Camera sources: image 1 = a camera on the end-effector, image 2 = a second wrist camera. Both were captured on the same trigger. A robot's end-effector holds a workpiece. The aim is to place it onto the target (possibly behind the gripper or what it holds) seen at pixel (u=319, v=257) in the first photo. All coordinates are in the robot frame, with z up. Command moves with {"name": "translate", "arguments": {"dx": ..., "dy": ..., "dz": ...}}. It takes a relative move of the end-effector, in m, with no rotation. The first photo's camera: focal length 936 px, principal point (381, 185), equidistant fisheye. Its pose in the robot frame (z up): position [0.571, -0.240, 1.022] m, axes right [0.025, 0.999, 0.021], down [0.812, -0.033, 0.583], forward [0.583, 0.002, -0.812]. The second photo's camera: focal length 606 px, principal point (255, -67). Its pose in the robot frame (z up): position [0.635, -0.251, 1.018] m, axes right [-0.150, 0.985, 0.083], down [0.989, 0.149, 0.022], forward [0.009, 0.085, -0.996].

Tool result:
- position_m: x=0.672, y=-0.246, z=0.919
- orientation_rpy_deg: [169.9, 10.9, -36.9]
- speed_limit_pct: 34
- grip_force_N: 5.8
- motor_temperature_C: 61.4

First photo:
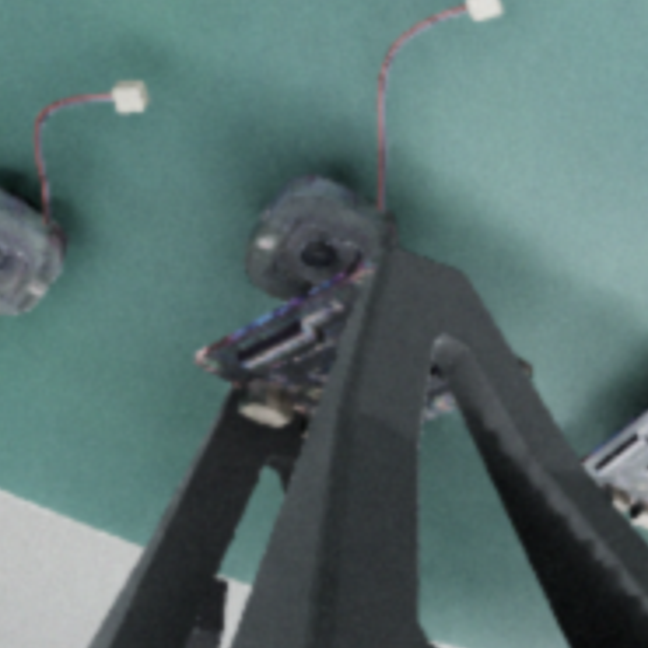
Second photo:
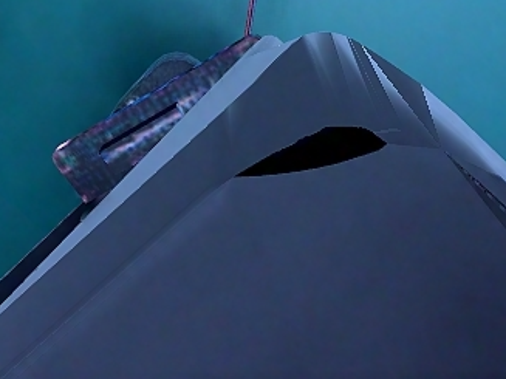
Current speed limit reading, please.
34%
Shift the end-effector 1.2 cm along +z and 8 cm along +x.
{"name": "translate", "arguments": {"dx": 0.080, "dy": 0.000, "dz": 0.012}}
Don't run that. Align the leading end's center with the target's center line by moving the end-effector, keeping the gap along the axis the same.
{"name": "translate", "arguments": {"dx": 0.002, "dy": -0.008, "dz": 0.000}}
